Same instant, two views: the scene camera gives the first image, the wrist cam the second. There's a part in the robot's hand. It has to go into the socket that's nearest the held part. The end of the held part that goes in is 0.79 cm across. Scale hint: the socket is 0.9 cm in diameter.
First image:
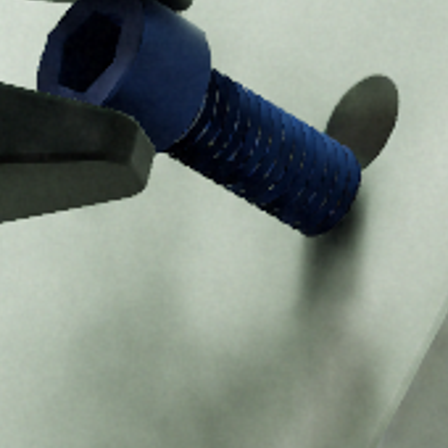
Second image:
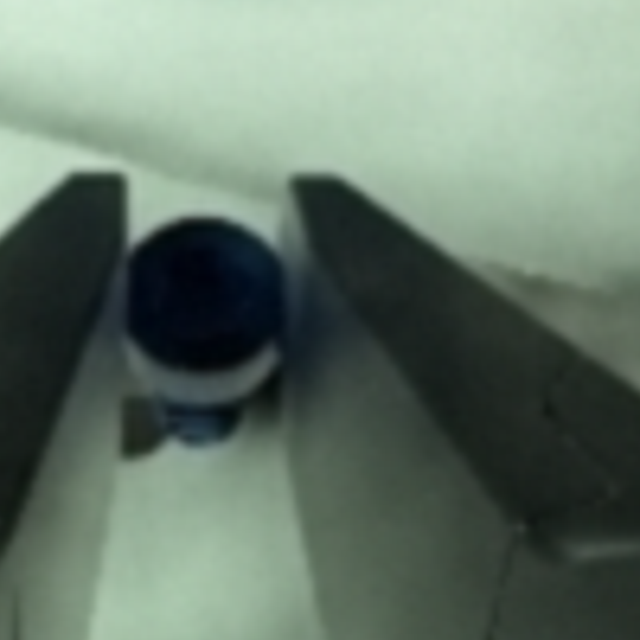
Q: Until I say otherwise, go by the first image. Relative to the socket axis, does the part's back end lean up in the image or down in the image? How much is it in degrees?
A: up, 1°
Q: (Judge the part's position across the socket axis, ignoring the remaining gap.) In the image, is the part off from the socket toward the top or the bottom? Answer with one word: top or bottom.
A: bottom
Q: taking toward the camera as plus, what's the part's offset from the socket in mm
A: +2.4 mm
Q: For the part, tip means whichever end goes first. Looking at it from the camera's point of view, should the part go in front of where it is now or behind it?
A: behind
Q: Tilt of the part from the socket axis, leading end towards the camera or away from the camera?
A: away
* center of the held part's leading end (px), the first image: (329, 193)
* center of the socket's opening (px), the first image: (359, 125)
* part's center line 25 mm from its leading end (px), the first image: (113, 66)
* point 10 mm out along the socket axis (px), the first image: (269, 75)
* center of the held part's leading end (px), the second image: (201, 404)
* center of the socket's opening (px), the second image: (128, 408)
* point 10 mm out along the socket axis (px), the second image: (123, 382)
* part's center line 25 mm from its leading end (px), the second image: (202, 306)
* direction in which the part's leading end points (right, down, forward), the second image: [0.04, 0.53, 0.85]
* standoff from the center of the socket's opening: 0.9 mm
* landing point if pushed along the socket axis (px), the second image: (201, 406)
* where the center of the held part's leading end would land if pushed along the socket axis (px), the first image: (338, 198)
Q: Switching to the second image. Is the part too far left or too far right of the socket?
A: right
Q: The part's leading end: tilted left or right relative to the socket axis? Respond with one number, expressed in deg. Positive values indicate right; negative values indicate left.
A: 0
